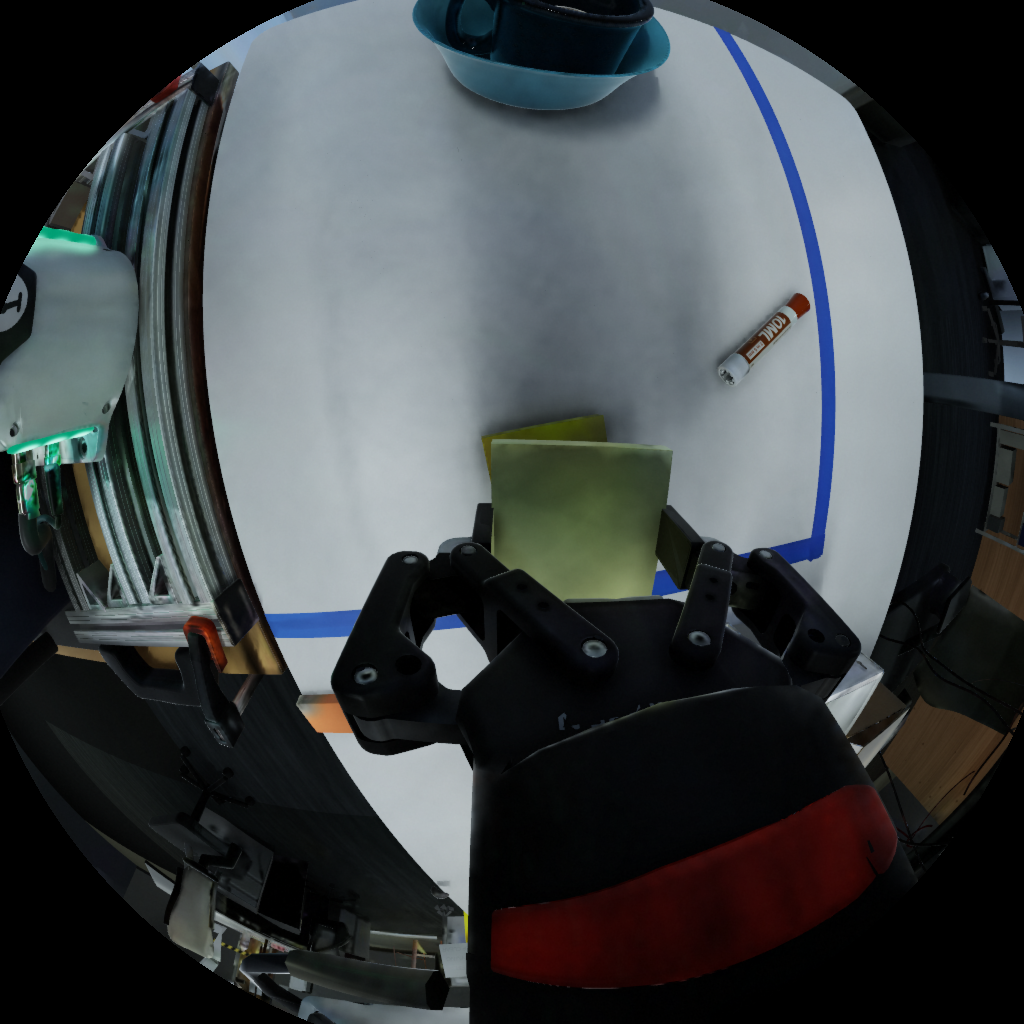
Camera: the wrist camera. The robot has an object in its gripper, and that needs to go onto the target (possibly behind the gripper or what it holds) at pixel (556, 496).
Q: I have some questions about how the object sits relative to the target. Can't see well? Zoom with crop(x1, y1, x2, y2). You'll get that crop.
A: crop(360, 320, 710, 670)
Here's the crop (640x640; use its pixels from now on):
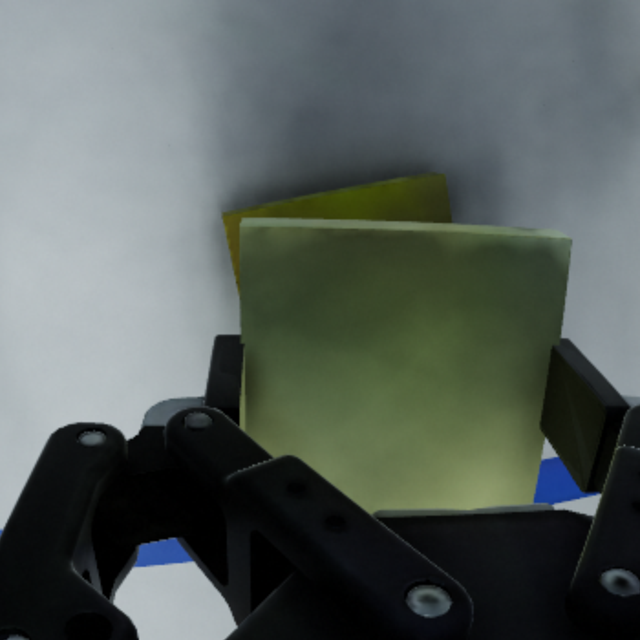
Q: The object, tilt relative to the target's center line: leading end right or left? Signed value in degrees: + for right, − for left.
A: 5.4
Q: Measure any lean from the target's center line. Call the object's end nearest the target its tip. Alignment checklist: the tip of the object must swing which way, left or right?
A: left
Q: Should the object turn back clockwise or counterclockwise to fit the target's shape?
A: counterclockwise
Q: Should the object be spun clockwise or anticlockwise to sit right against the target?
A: anticlockwise
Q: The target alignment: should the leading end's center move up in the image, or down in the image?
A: down
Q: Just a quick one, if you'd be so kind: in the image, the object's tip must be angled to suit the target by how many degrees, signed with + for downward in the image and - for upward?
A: +3.0°
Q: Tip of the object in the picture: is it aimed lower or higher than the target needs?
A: higher
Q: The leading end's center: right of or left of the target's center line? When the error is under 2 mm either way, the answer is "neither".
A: left
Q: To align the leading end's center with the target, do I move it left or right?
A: right
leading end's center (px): (397, 374)
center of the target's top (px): (359, 323)
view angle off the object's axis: 23.8°
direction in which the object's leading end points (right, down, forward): [-0.01, -0.34, 0.94]
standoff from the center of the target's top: 67 mm
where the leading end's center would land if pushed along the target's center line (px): (345, 311)
